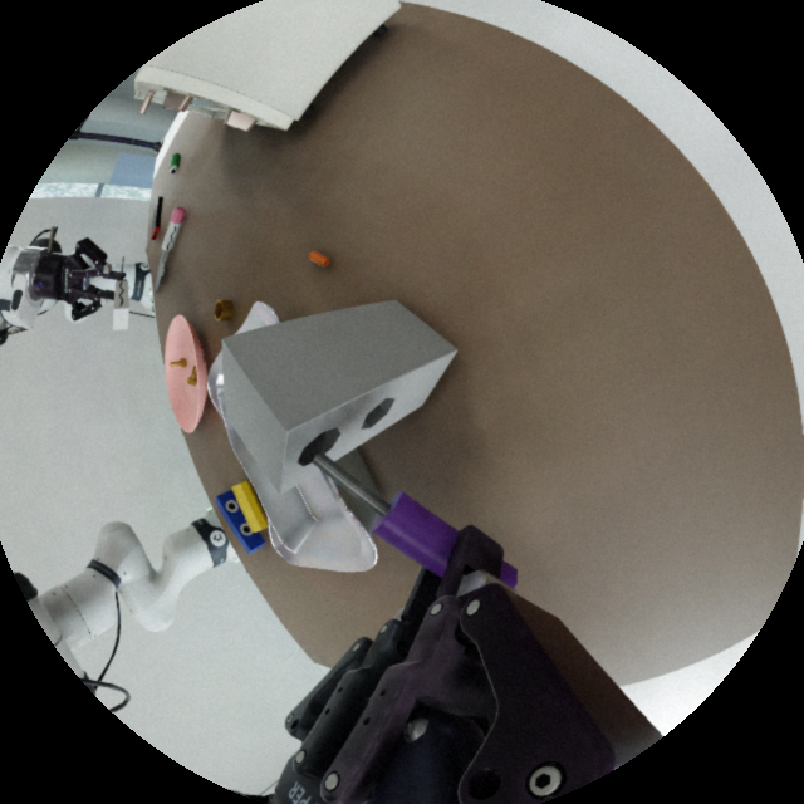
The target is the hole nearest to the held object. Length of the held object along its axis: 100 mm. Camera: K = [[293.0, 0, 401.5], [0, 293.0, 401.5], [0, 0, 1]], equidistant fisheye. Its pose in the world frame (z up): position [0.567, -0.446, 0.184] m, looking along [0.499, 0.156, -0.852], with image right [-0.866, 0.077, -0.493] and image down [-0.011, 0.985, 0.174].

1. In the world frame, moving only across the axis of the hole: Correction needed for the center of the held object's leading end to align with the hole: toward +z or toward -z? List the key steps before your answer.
Move to the right ≈ 3.6 mm, along [-0.45, -0.50, -0.74]
Move away from the viewer ≈ 7.2 mm, along [0.49, 0.55, -0.68]
z: 3.6 × -0.74 + 7.2 × -0.68 = -7.6 mm
Final answer: -z
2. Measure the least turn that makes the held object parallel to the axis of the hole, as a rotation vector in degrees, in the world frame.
[10, 11, 1]
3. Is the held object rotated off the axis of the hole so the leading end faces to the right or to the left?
left
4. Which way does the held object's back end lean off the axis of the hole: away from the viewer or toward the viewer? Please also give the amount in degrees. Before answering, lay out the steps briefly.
If it were straight, the held object would be seen about 71° from end-on
It's seen about 81° from end-on
Its back end leans 81 - 71 = 10° away from the viewer, so its leading end points toward the viewer
Final answer: away, 10 degrees
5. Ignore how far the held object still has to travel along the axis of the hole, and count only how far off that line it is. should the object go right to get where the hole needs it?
yes
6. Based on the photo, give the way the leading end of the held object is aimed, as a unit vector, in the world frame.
[0.71, -0.66, 0.25]
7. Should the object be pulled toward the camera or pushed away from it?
pushed
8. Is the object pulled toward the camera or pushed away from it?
pulled
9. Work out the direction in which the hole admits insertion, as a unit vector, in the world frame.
[0.74, -0.67, 0.00]
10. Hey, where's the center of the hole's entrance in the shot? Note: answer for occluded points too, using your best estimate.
(319, 447)
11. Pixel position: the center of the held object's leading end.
(315, 455)
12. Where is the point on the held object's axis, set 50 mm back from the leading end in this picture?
(414, 530)
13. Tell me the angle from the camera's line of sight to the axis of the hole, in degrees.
70 degrees
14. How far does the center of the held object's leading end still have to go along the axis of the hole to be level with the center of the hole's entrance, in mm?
4.1 mm
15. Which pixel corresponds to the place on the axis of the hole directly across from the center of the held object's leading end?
(325, 454)
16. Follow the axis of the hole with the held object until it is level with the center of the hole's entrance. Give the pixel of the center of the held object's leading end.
(309, 448)
